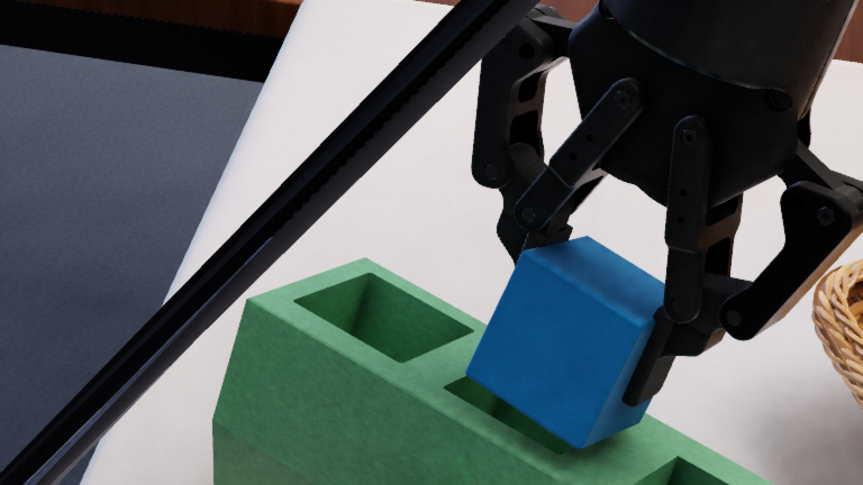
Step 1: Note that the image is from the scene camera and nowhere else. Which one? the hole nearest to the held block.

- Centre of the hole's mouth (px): (536, 402)
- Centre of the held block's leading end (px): (552, 400)
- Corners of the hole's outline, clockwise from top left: (441, 387), (514, 352), (628, 416), (559, 455)
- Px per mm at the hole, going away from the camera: 1.2
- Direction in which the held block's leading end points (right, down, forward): [-0.39, 0.86, 0.33]
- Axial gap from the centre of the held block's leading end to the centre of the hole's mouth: 9.2 mm
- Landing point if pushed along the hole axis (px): (544, 422)
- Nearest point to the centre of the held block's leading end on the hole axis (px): (544, 379)

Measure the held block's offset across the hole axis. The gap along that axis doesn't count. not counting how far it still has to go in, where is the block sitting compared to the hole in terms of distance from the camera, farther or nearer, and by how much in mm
nearer, 13.3 mm

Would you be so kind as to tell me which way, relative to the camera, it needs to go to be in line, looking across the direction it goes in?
Away from the camera

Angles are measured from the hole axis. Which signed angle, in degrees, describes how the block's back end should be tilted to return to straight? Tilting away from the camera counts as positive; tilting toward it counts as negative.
-4°

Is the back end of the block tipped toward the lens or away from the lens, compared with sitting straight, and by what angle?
Away from the lens, 4°

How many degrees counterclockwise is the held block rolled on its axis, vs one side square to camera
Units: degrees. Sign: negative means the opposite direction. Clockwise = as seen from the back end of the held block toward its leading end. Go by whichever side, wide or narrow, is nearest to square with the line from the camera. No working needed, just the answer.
-18

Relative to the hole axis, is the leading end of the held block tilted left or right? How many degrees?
Left, 6°

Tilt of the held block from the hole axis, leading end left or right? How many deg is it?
Left, 6°
